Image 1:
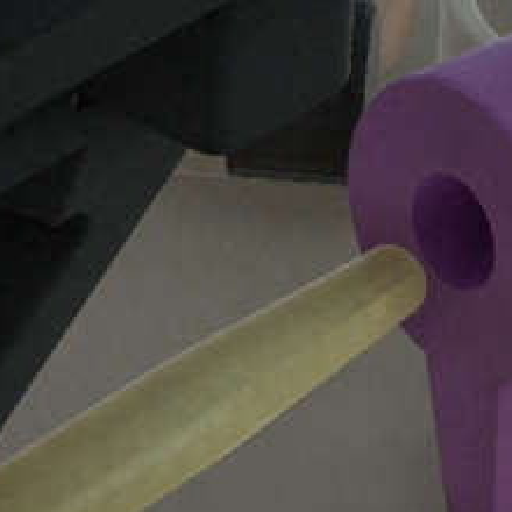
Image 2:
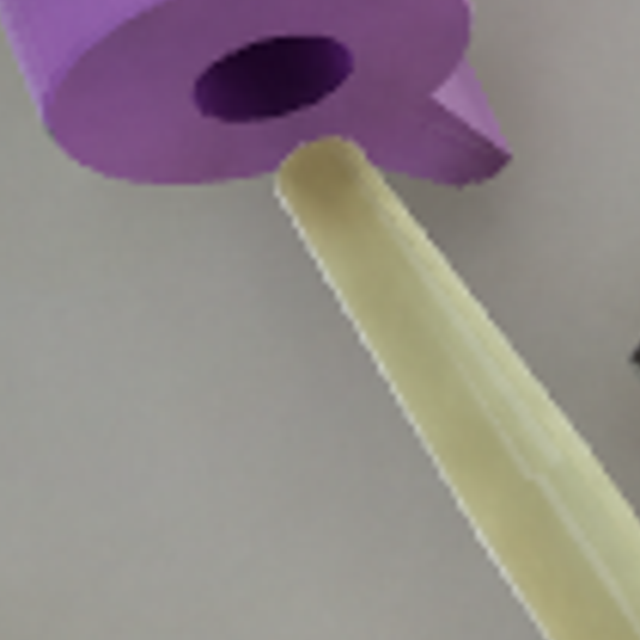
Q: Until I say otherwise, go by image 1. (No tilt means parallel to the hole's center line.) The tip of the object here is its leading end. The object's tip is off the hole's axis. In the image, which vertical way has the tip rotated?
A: Up
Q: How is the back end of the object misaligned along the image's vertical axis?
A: Tilted down
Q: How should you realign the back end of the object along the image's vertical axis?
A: Tilt it up
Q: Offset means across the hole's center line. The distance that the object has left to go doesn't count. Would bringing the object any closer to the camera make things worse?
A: No
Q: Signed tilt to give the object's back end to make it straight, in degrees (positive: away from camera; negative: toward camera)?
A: +6°
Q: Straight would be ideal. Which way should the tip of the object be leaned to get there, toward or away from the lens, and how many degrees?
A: Toward the lens, 6°
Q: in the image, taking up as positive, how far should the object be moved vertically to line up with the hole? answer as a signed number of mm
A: +1.9 mm
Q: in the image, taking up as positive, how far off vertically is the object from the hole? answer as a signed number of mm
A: -1.9 mm
